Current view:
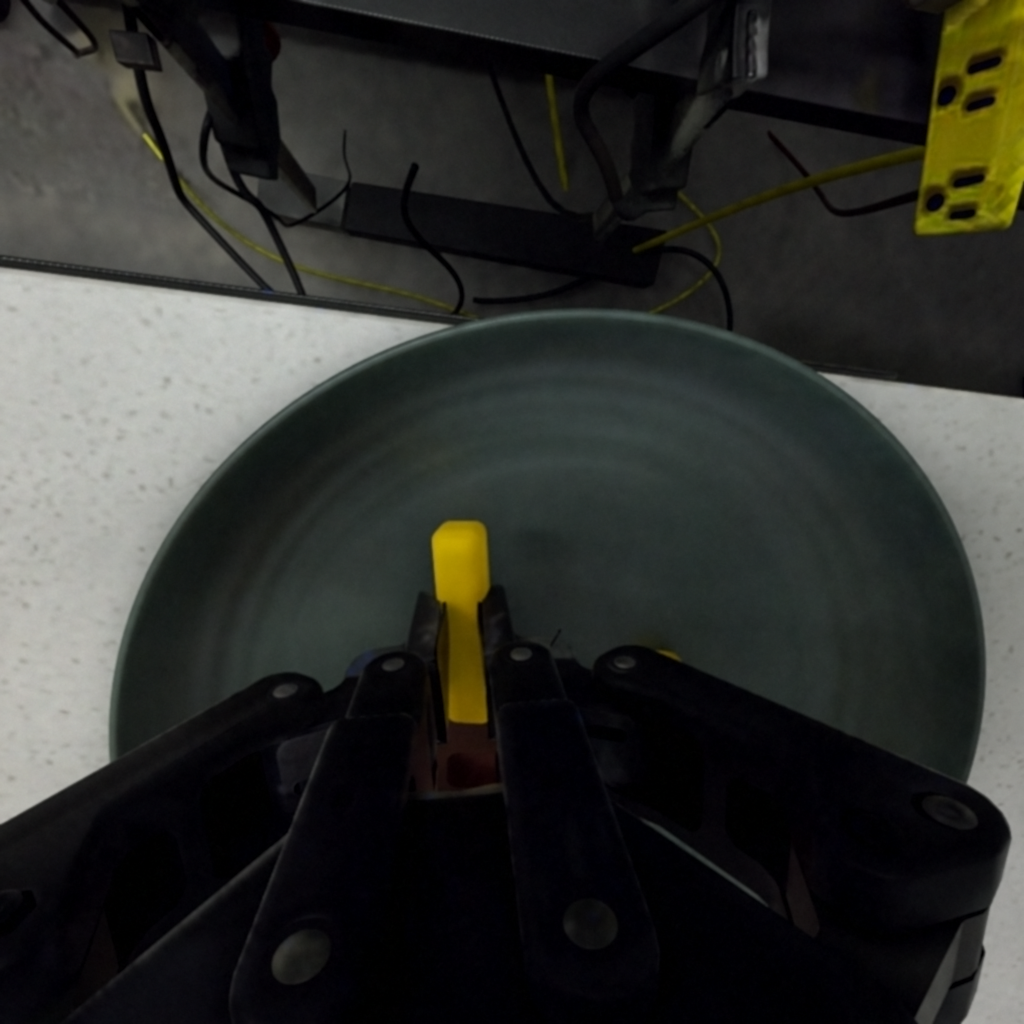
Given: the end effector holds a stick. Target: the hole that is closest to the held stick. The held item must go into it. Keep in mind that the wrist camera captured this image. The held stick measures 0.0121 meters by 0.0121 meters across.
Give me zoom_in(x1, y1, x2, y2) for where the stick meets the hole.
zoom_in(240, 460, 590, 810)
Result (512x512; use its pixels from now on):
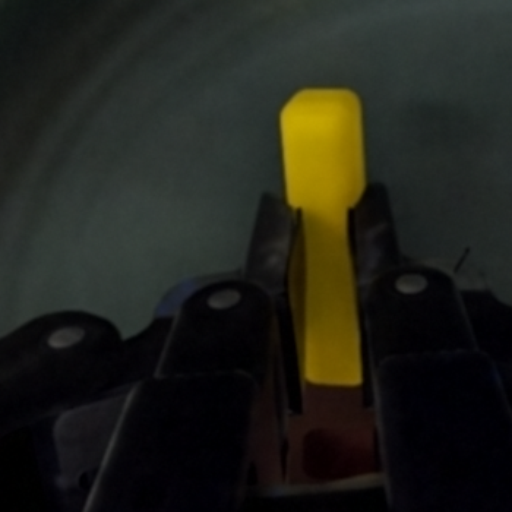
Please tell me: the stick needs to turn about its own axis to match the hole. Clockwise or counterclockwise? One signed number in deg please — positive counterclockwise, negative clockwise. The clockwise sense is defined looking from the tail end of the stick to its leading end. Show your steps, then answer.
Across its leading end, its midline runs from (309, 369) to (370, 372)
Matched to the hole, that would run from (308, 373) to (370, 368)
So it's rolled about 14° clockwise
Answer: +14
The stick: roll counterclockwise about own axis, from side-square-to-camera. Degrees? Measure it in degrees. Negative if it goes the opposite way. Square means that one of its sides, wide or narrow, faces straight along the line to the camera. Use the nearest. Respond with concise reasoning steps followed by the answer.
Across its leading end, its midline runs from (309, 369) to (370, 372)
Square to the camera, that would run from (308, 374) to (370, 367)
So it's rolled about 15° clockwise
Answer: -15
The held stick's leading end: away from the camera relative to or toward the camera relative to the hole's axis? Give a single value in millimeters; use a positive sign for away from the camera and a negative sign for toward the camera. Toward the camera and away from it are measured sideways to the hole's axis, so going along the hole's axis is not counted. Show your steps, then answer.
Leading end at (339, 370), hole at (340, 452)
Gap along the axis ≈ 13.1 mm
Pushed straight in, it lands at (337, 433)
Its miss has a component of 18.9 px away from the camera
Scale that way ≈ 3.58 px/mm
Offset = 18.9 / 3.58 = 5.3 mm
Answer: +5.3
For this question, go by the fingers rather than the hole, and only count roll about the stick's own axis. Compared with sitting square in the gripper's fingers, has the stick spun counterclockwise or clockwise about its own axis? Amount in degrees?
Clockwise, 13°
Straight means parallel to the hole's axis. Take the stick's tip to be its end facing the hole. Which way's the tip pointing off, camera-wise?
Away from the camera.
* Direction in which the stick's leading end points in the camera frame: [0.04, 0.96, 0.26]
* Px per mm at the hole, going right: 5.5
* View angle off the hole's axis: 52°
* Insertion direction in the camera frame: [-0.06, 0.97, 0.23]
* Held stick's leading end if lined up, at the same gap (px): (343, 388)
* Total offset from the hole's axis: 5.4 mm
